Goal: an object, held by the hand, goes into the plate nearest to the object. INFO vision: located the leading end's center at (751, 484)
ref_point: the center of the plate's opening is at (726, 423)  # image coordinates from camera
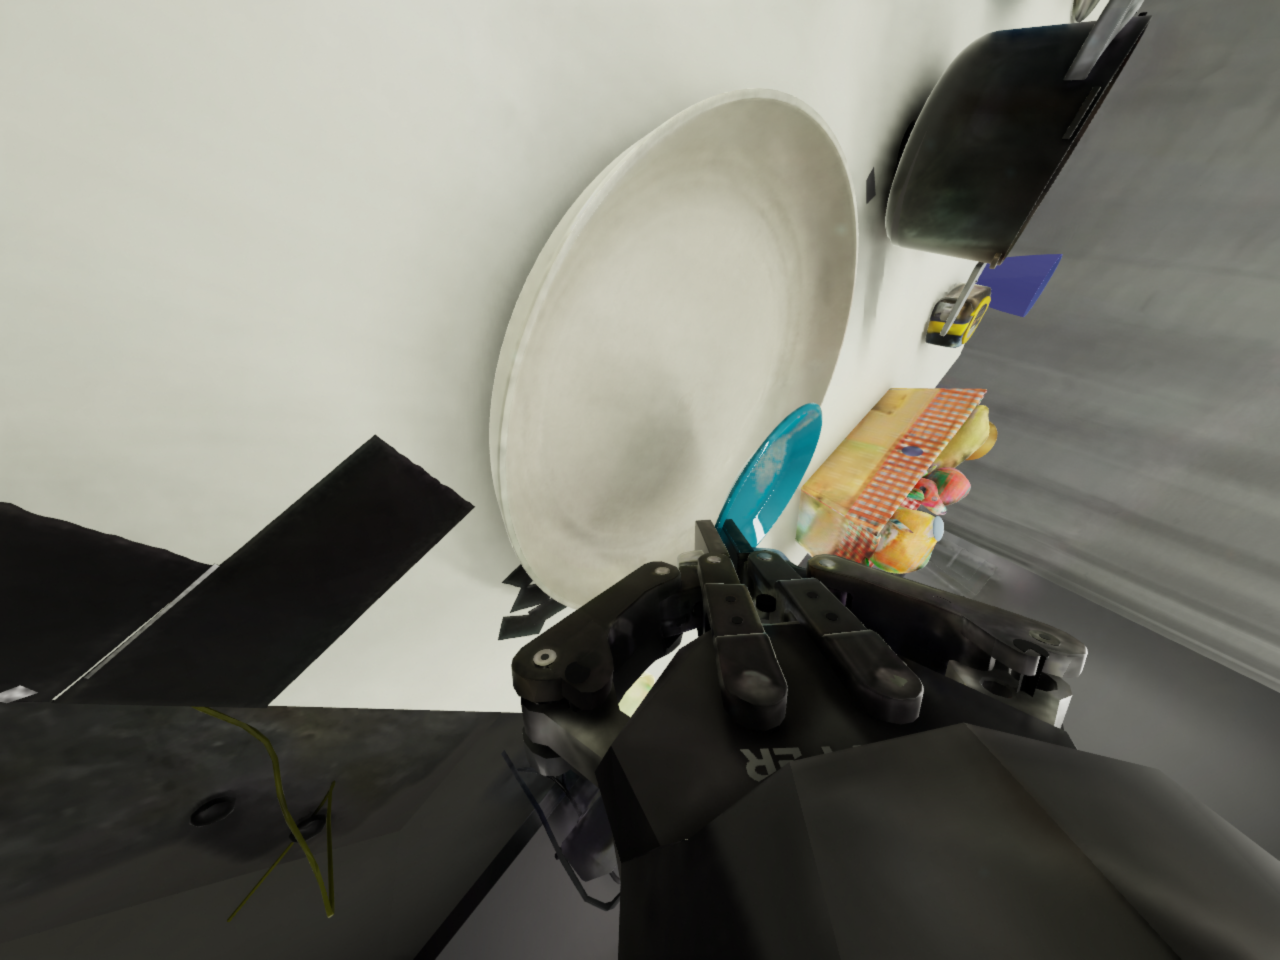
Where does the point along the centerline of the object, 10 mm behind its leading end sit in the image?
(768, 494)
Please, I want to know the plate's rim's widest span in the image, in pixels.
544 px
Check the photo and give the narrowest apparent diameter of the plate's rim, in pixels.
293 px
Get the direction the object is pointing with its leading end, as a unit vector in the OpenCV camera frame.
[-0.70, -0.49, 0.52]
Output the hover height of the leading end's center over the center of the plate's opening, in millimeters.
25.8 mm
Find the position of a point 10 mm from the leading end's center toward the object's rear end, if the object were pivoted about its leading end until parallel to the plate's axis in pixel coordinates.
(768, 493)
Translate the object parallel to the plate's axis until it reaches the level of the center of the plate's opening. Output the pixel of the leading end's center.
(713, 463)
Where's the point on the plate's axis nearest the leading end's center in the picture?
(767, 442)
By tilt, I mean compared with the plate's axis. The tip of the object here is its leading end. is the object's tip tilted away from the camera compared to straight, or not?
no
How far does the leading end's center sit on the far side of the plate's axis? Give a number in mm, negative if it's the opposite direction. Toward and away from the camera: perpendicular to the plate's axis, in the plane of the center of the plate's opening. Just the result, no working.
+9.1
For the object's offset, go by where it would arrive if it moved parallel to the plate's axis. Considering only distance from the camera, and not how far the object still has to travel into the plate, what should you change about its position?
Move it closer to the camera
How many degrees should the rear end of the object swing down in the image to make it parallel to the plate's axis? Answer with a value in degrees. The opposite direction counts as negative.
-1
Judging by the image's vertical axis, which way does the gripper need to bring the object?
Up
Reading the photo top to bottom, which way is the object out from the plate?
Toward the bottom
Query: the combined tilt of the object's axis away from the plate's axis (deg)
5°
